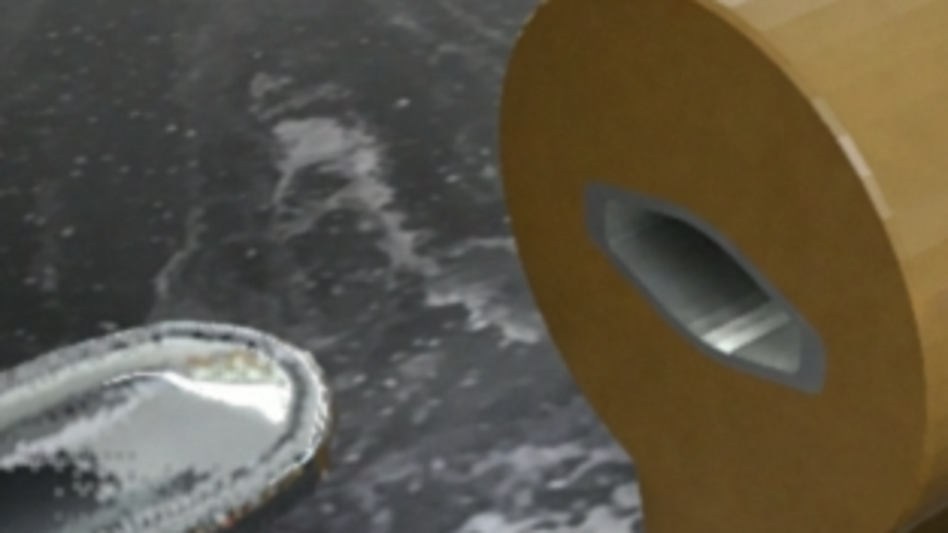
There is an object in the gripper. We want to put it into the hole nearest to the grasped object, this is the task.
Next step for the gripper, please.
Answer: Shift the object 6 mm toward the bottom of the picture and 1 mm nearer to the camera. Then slide it straight in.

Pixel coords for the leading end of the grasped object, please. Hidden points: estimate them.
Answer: (314, 370)

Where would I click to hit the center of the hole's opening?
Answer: (700, 285)

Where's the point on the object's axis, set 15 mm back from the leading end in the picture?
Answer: (102, 465)

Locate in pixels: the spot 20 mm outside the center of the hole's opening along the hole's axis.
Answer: (479, 394)

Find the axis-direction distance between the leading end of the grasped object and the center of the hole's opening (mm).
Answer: 29 mm

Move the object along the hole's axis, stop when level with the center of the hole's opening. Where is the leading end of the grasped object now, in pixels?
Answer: (655, 212)

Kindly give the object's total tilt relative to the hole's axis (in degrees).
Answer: 2 degrees
